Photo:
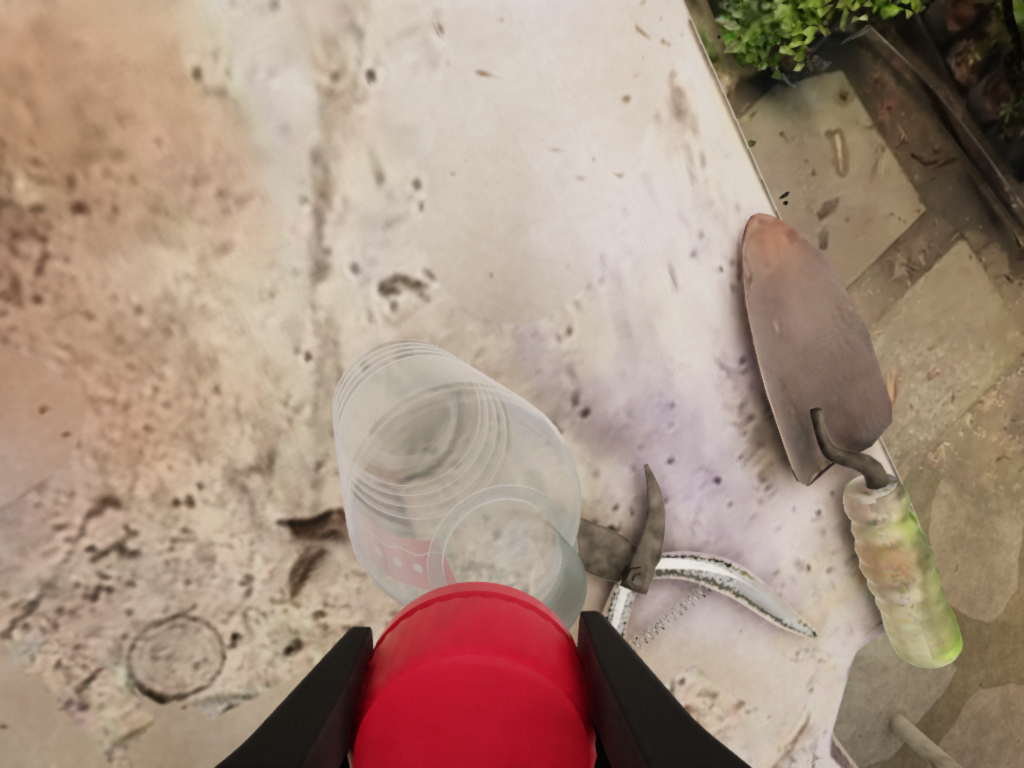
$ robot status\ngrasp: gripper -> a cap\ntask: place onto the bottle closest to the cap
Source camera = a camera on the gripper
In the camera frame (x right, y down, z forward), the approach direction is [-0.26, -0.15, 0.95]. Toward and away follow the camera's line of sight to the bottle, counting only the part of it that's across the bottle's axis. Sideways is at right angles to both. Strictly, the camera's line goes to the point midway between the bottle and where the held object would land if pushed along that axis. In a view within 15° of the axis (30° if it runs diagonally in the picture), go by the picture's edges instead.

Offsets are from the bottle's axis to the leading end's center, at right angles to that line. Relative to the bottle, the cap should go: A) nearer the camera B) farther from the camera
B
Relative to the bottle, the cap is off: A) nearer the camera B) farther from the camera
A
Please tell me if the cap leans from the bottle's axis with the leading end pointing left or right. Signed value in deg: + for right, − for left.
+13
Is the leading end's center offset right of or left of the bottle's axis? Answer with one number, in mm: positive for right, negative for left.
-14.1
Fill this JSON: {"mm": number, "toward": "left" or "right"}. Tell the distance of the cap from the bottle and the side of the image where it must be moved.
{"mm": 14.1, "toward": "right"}
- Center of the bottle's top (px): [526, 593]
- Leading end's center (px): [476, 681]
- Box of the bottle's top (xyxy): [462, 531, 586, 653]
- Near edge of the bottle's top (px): [498, 539]
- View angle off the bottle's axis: 30°
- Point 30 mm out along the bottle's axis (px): [581, 677]
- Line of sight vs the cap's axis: 32°
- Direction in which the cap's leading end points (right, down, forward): [-0.02, -0.17, 0.98]
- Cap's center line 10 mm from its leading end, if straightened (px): [492, 722]
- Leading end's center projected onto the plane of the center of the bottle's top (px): [442, 597]
